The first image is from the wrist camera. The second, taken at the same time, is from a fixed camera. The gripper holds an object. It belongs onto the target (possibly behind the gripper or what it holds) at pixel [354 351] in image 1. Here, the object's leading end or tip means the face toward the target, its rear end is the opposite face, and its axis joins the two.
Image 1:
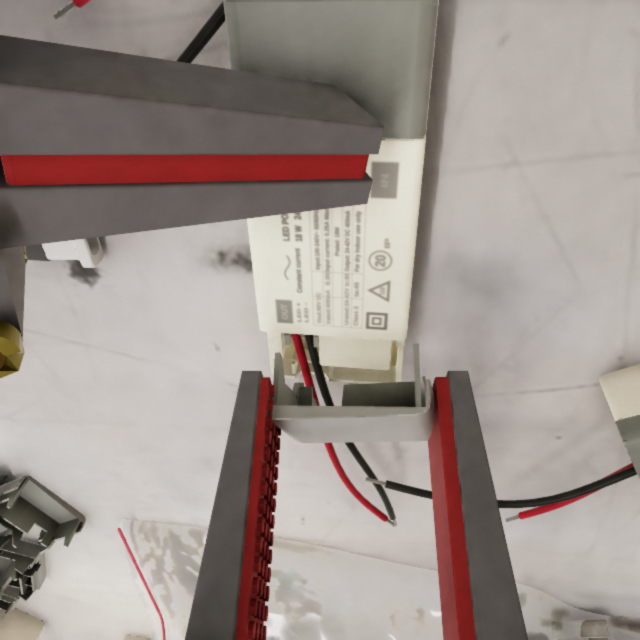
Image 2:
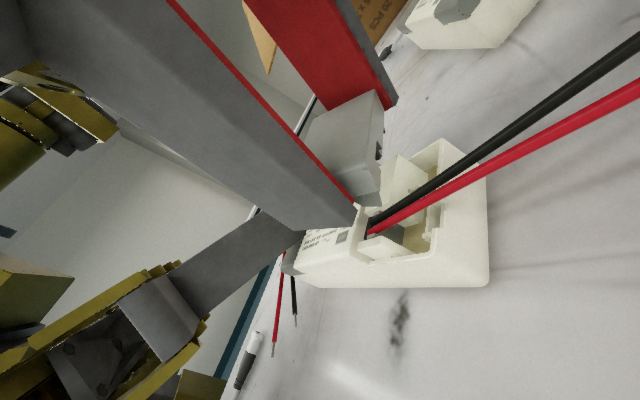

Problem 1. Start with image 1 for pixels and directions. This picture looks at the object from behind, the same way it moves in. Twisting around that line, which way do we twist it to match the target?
Clockwise.

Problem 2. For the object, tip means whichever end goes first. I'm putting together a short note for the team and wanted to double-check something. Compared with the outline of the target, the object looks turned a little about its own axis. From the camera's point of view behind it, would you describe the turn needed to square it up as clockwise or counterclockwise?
Clockwise

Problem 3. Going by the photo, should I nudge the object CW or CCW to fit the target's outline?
Nudge it 11° CW.

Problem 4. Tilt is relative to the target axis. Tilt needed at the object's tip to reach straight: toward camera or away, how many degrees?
Away, 27°

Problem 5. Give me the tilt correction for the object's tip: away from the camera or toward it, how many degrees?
Away from the camera, 27°

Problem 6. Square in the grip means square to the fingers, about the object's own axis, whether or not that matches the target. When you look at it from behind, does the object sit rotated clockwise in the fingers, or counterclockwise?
counterclockwise

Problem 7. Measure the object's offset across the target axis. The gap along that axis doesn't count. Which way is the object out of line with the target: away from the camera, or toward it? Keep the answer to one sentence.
It is out of line toward the camera.

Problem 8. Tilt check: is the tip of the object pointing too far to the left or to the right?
left

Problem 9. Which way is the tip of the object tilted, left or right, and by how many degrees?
Left, 6 degrees
